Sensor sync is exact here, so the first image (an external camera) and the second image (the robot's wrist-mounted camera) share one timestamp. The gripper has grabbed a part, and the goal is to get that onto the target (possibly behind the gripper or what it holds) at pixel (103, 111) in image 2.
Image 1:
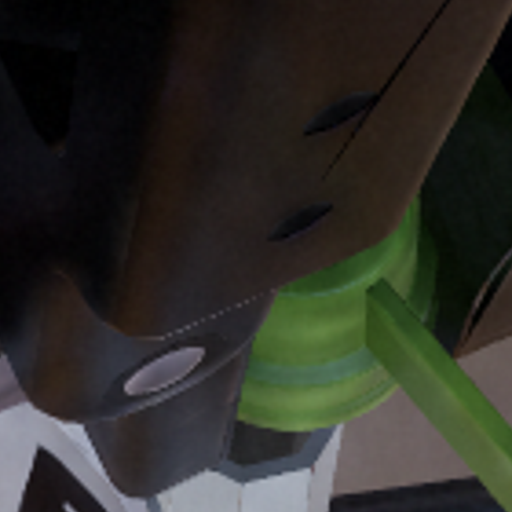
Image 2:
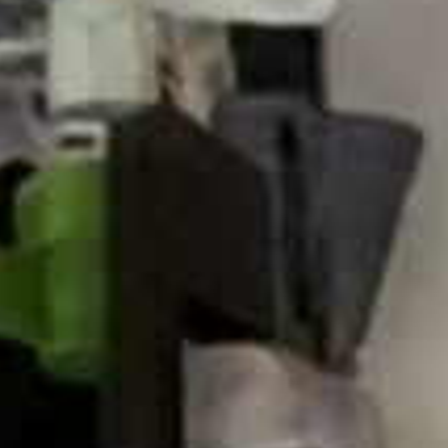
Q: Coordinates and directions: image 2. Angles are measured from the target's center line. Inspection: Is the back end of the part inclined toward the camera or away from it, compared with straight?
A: The back end is inclined 23° toward the camera.
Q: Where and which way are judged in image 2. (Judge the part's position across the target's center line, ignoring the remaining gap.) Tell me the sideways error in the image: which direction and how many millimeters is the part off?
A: Left, 1.6 mm
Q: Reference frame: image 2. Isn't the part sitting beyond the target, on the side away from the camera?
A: Yes
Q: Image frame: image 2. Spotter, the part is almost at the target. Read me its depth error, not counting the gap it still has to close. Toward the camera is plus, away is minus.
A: -2.5 mm
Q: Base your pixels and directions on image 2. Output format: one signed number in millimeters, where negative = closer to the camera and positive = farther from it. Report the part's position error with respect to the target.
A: 2.5
